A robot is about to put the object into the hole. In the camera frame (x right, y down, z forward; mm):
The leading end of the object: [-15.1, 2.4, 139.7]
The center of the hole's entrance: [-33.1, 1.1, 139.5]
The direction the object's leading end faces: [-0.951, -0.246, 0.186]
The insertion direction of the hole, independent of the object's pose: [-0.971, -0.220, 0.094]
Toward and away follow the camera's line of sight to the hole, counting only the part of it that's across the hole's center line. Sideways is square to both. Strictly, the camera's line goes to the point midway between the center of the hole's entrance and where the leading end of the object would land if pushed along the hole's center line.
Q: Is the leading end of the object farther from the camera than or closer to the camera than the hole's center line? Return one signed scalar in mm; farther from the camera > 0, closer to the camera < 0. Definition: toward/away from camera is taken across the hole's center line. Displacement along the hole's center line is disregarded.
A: 1.7

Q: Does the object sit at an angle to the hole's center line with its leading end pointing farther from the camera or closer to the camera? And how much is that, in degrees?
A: 5° farther

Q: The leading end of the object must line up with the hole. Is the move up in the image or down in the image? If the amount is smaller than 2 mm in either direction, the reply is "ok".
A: down

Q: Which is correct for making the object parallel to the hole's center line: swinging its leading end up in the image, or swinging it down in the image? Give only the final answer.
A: down
